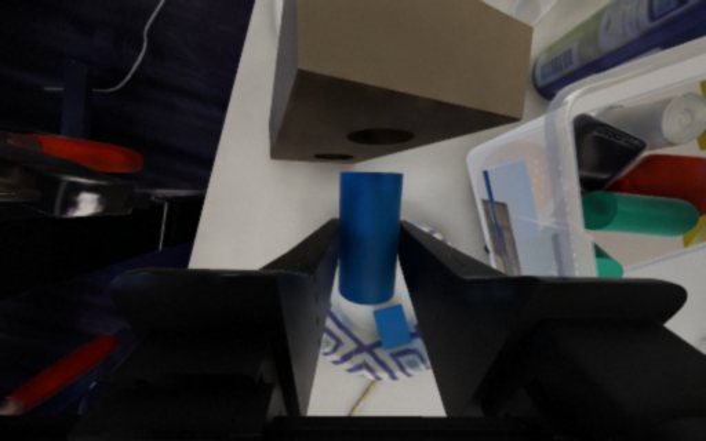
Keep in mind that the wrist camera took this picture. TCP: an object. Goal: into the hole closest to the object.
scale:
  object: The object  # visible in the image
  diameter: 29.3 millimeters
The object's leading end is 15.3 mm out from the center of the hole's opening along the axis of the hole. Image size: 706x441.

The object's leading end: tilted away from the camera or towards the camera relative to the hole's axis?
towards

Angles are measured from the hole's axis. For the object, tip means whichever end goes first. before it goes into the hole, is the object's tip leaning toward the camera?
yes

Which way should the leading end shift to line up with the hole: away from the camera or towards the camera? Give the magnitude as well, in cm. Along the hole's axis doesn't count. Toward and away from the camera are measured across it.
Can't tell exactly from this view: probably between 0.20 cm towards and 1.00 cm away. I'd look again from closer, or from another side.
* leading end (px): (371, 172)
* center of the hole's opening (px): (379, 137)
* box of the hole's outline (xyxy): [346, 128, 414, 144]
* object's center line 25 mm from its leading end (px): (369, 224)
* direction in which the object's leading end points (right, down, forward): [0.03, -0.98, -0.21]
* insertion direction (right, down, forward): [0.01, -0.99, -0.15]
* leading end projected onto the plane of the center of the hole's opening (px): (372, 138)
